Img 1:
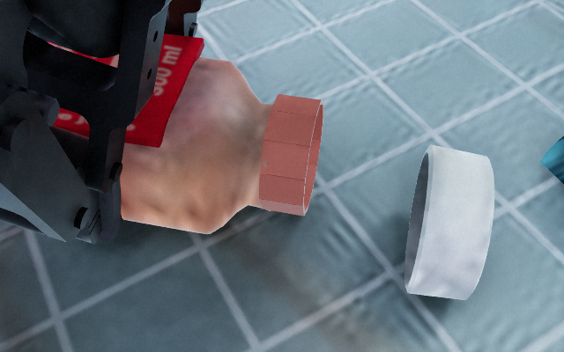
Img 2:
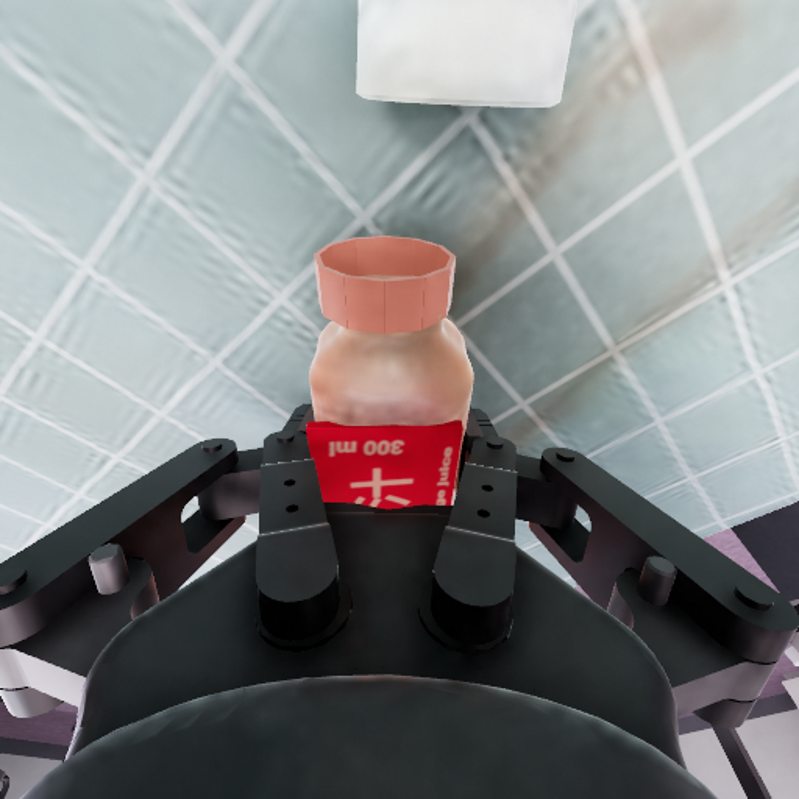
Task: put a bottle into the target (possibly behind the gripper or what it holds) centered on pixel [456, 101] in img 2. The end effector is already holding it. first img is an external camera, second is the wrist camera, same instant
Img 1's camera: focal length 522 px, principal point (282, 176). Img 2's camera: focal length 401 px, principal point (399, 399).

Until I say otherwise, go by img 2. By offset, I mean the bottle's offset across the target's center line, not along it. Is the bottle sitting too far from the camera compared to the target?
No

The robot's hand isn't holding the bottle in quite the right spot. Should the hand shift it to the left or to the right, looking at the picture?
It should shift it to the right.
